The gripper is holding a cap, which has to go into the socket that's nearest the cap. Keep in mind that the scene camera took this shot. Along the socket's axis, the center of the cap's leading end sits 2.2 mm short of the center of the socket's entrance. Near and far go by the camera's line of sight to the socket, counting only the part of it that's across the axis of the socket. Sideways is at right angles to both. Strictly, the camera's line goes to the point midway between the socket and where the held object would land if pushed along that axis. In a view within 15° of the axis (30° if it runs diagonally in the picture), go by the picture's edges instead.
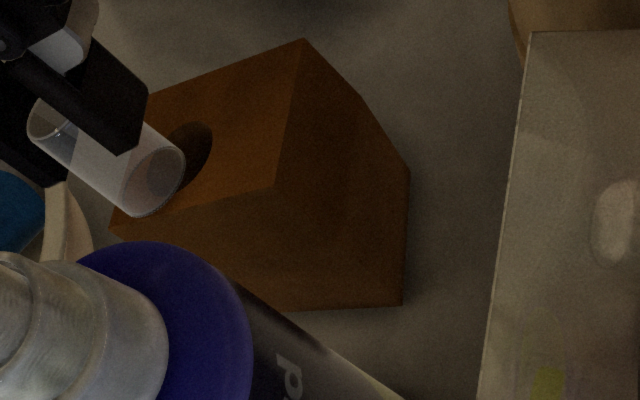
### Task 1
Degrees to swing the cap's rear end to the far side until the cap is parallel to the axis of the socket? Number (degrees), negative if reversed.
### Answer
1

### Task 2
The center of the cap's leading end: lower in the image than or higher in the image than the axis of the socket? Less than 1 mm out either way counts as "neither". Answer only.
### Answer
Lower

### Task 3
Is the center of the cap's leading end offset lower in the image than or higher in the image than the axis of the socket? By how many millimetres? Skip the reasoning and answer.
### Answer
Lower, 9.4 mm
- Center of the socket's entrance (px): (178, 158)
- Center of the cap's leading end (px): (153, 181)
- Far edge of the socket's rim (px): (159, 144)
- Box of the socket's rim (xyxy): [146, 121, 212, 196]
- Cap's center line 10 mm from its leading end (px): (128, 162)
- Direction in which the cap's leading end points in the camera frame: [0.55, 0.50, 0.67]
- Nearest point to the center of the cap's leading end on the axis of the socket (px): (173, 154)
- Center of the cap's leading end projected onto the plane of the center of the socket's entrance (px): (159, 185)
